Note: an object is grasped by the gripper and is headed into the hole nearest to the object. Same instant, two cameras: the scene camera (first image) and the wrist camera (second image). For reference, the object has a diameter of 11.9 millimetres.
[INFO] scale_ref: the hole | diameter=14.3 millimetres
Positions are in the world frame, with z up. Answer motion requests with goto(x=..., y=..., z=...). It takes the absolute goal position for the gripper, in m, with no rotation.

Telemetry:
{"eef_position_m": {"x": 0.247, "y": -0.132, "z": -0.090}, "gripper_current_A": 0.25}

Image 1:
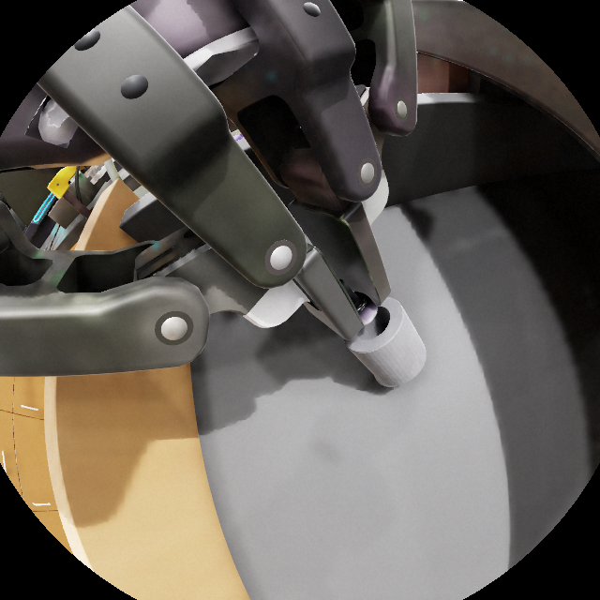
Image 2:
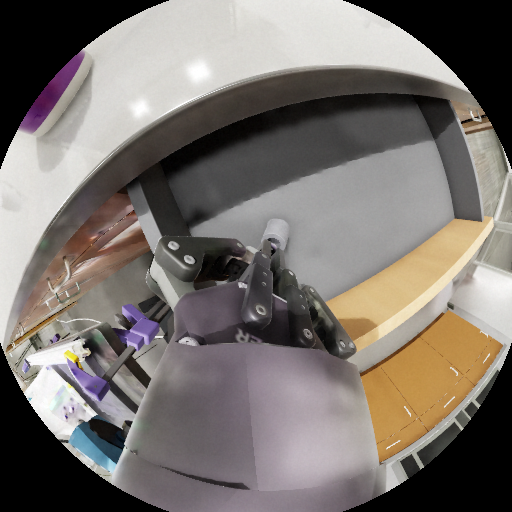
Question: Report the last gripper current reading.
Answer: 0.25 A

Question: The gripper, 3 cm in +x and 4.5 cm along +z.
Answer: goto(x=0.277, y=-0.132, z=-0.045)
